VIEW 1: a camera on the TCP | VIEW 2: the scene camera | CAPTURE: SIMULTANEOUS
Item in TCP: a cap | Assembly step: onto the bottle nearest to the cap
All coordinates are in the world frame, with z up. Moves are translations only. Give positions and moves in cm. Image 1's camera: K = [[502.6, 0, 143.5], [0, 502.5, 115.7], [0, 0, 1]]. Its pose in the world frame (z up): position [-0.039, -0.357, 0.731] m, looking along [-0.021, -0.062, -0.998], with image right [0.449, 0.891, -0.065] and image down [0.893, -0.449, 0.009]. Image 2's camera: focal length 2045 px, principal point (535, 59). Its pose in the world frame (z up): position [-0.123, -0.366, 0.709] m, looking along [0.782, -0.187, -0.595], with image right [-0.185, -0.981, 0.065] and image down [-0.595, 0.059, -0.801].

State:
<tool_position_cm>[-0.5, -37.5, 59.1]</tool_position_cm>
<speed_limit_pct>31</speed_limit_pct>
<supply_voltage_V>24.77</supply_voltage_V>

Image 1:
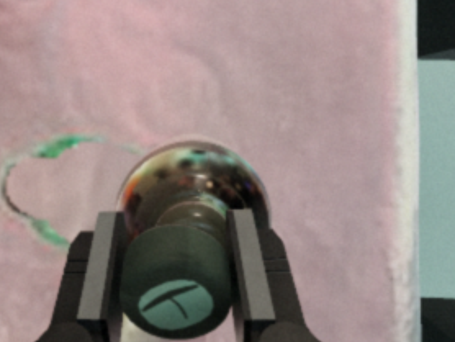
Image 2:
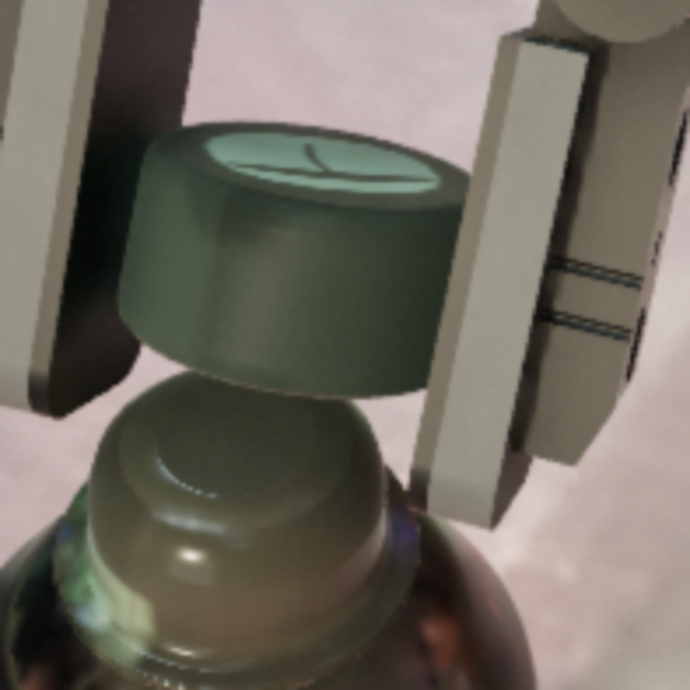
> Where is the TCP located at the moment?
[-0.5, -37.5, 59.1]
